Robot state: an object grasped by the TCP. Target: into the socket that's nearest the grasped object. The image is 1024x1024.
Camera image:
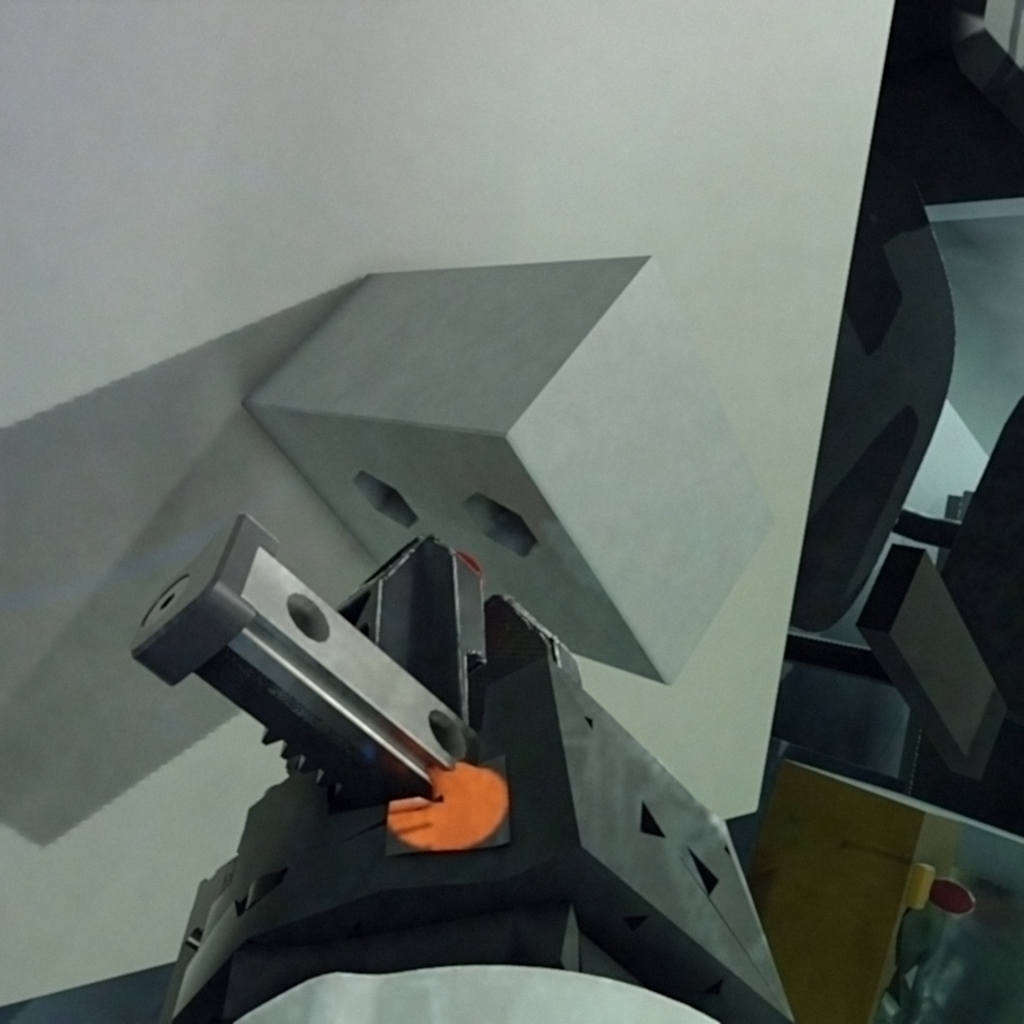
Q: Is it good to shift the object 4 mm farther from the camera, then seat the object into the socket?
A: No. That move goes the wrong way. Swing the object's tail end 9° closer to the camera, pivoting on its leading end. Move the object 4 mm closer to the camera. Then slide it straight in.
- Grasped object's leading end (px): (471, 557)
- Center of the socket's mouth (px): (501, 525)
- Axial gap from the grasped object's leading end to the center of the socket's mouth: 8 mm
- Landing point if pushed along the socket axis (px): (493, 529)
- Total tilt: 9°
